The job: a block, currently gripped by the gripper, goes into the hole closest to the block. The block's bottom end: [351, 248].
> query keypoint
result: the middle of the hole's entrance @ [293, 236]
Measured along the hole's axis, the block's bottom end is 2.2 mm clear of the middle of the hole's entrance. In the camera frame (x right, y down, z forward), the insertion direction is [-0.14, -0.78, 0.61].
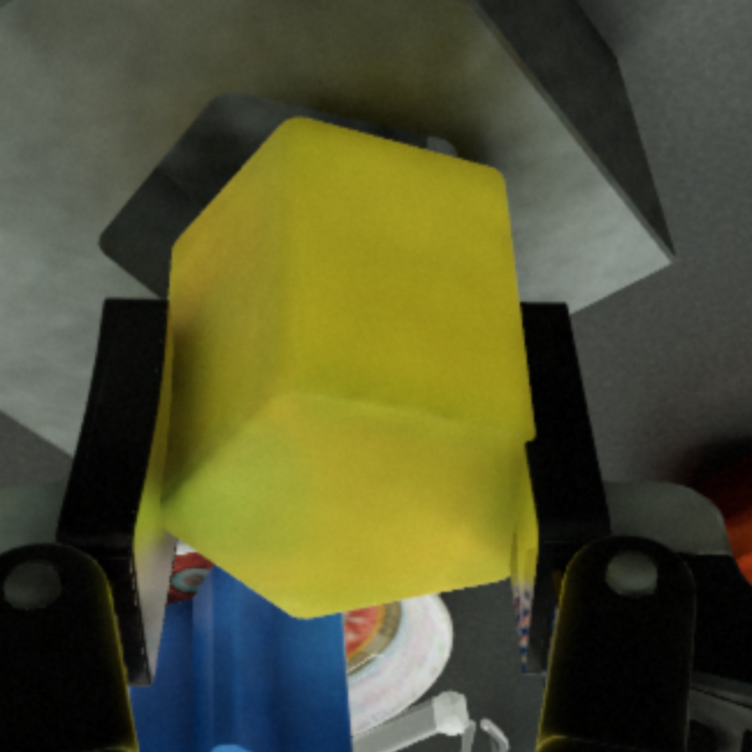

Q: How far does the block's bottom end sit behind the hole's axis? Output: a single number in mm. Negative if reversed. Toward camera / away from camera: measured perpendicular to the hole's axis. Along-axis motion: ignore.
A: 0.5
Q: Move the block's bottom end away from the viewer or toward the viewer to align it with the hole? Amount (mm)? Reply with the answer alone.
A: 0.5 mm toward
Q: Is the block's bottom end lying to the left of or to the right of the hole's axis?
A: Right
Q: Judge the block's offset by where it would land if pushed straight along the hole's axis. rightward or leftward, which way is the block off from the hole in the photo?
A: rightward
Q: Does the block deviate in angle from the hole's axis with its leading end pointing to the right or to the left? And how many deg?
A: 3.5 deg right
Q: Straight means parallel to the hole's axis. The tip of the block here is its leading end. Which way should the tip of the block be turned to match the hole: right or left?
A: Left
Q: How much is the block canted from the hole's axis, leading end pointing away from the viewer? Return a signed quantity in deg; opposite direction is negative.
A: 0.7
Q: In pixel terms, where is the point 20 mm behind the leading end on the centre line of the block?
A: [354, 373]
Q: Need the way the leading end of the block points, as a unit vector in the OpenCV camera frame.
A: [-0.08, -0.77, 0.63]
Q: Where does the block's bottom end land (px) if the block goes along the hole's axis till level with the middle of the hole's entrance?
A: [350, 235]
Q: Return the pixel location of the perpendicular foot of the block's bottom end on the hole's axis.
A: [294, 249]
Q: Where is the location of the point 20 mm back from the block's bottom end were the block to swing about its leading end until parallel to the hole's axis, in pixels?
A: [365, 374]
